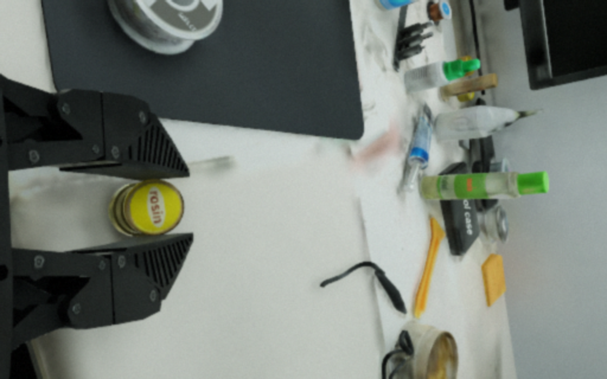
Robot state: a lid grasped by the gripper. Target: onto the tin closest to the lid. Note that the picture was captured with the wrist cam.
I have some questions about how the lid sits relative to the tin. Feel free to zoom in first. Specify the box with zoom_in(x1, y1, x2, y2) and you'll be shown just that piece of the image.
zoom_in(80, 150, 200, 270)
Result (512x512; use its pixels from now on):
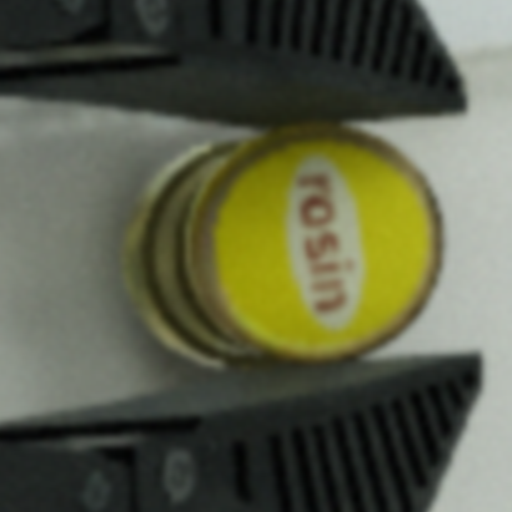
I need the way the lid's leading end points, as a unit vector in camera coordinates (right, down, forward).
[-0.49, 0.07, 0.87]
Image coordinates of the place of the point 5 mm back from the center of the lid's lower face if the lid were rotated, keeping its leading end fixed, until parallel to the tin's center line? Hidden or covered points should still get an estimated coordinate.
(330, 243)
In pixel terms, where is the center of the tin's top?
(281, 251)
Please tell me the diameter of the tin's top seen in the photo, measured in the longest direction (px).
210 px
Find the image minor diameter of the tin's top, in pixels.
205 px
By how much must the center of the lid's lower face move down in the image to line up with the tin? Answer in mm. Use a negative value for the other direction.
0.6
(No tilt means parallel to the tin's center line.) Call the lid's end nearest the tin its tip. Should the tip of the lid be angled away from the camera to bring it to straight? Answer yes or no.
no
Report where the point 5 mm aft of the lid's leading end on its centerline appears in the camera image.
(319, 243)
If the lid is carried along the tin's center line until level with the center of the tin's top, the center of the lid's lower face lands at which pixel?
(298, 245)
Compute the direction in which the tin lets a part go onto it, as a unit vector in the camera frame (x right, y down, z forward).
[-0.71, 0.06, 0.70]
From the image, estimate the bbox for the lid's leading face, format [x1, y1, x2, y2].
[185, 126, 433, 363]
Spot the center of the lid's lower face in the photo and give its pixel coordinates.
(313, 244)
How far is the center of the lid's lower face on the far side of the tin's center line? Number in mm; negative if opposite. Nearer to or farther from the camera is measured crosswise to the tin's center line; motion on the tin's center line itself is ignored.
2.3
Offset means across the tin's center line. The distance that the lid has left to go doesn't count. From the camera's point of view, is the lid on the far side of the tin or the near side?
The far side
